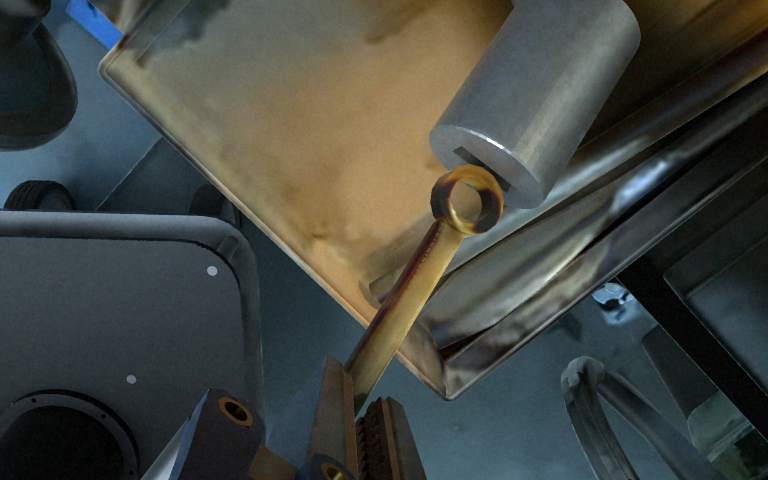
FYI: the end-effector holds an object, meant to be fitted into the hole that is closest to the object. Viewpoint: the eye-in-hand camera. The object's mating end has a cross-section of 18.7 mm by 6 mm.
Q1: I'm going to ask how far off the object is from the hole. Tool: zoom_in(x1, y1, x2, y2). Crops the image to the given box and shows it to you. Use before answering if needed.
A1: zoom_in(290, 110, 590, 410)
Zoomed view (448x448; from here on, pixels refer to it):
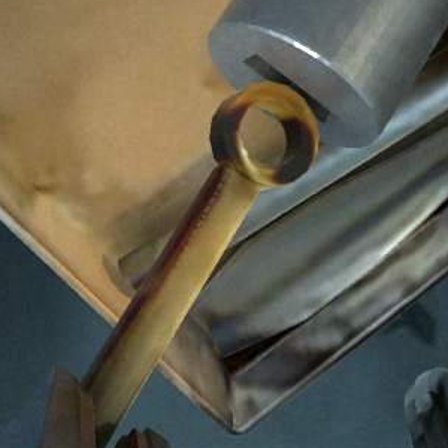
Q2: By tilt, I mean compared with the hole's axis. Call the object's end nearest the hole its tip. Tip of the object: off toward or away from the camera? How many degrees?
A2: Away, 5°
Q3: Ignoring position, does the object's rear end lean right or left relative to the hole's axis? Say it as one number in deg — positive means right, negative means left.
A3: 1
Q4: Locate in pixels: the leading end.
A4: (288, 96)
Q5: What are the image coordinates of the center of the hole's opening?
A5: (290, 89)
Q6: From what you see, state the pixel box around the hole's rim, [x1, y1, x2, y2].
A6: [242, 53, 339, 123]
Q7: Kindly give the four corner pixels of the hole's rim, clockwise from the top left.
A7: (242, 61), (256, 53), (339, 118), (323, 123)
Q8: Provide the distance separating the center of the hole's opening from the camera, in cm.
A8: 20.3 cm
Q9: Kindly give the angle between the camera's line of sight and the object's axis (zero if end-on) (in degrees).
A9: 63 degrees
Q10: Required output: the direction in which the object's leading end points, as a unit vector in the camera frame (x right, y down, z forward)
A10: [0.51, -0.80, 0.31]
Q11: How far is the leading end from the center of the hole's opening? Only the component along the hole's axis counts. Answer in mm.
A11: 1.1 mm
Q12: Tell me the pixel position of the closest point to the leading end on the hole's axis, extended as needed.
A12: (287, 94)
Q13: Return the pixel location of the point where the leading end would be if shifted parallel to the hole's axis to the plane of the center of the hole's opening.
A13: (291, 91)
